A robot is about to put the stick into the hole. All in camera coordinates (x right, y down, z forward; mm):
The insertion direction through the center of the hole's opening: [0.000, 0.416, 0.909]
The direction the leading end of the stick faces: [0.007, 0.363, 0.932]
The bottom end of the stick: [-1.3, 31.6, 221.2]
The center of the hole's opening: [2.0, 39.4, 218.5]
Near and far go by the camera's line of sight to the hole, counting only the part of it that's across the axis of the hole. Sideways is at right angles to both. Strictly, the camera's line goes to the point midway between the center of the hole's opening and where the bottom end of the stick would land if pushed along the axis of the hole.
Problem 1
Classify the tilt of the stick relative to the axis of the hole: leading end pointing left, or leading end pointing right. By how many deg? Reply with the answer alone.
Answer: 0°
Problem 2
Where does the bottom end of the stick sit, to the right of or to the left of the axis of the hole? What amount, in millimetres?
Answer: Left, 3 mm
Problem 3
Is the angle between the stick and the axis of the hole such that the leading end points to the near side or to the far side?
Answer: Far side
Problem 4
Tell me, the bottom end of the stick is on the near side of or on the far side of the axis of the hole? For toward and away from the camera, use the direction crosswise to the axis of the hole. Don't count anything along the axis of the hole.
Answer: Far side
